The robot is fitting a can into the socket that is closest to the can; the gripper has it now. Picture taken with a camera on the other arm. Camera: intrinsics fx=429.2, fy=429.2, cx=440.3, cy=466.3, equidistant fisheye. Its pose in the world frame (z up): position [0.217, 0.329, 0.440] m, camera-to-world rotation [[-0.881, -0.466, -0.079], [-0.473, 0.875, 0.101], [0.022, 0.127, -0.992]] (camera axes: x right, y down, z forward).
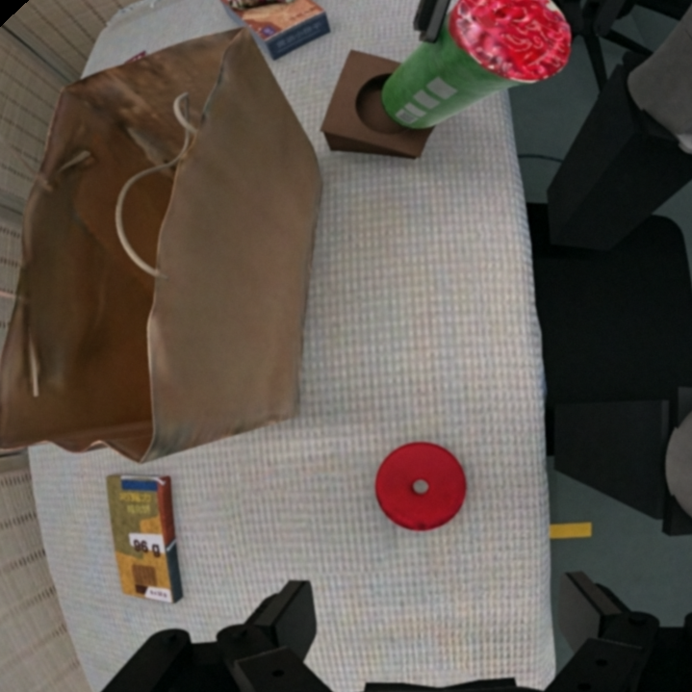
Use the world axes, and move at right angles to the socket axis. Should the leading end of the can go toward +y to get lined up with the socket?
yes
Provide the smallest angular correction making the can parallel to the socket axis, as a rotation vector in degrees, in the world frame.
[-9, 2, -6]
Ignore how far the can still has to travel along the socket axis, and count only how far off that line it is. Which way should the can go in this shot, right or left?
It should go left.
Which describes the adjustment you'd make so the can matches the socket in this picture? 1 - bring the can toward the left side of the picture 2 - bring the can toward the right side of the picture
1
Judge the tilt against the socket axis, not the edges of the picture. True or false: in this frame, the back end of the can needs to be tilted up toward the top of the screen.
False
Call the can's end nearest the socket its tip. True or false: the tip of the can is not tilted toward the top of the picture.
True
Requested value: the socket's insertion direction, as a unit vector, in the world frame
[0.41, -0.43, -0.80]
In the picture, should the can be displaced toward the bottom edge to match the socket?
Yes
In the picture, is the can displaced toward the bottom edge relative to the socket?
No
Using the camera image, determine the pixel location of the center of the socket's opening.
[390, 103]
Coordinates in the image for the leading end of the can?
[415, 98]
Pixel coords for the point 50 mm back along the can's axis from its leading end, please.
[431, 86]
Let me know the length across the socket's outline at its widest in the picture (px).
70 px
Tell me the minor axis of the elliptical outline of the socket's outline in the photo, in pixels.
61 px
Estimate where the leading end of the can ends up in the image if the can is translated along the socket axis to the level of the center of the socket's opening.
[412, 101]
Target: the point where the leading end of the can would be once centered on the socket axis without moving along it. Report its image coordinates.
[392, 101]
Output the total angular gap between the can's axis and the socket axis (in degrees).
11°
